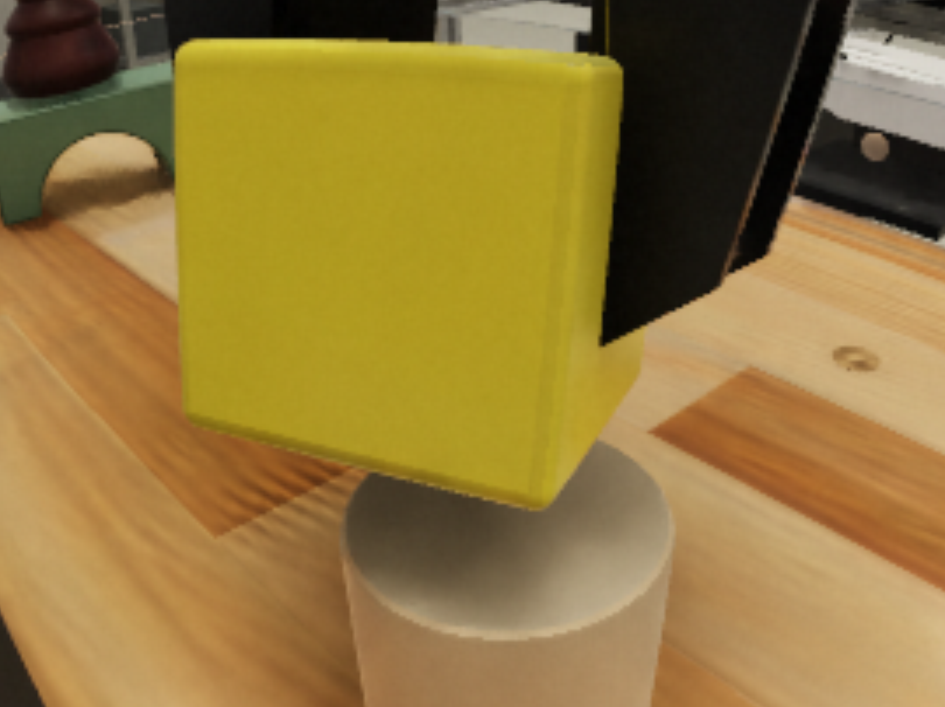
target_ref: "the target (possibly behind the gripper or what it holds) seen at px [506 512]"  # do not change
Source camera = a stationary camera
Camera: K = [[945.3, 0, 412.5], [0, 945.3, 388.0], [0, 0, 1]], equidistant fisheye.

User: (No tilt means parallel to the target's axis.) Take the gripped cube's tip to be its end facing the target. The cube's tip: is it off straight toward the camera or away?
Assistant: Toward, by 11°.
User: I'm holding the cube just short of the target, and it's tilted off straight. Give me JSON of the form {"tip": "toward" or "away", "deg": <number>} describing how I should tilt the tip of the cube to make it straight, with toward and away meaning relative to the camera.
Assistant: {"tip": "away", "deg": 11}
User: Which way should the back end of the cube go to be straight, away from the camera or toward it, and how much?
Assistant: Toward the camera, 11 degrees.
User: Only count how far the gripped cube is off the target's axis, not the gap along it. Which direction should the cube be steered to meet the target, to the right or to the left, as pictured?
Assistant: It should be steered to the right.
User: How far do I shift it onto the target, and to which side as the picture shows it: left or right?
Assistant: 5.9 mm to the right
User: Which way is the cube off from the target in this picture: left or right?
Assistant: left
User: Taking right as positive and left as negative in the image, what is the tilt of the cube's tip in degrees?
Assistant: -6°
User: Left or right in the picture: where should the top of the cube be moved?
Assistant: Left
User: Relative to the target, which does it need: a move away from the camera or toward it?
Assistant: toward
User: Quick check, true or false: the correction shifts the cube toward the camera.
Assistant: True
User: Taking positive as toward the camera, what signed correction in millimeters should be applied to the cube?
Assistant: +3.0 mm
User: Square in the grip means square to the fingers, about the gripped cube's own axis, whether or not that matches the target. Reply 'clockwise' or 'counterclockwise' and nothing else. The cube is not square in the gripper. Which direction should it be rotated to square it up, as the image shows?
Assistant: clockwise
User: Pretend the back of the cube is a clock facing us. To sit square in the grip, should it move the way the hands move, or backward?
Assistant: It should move the way the hands move, 5°.
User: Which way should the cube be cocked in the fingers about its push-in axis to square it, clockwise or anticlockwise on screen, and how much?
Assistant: clockwise, 5°
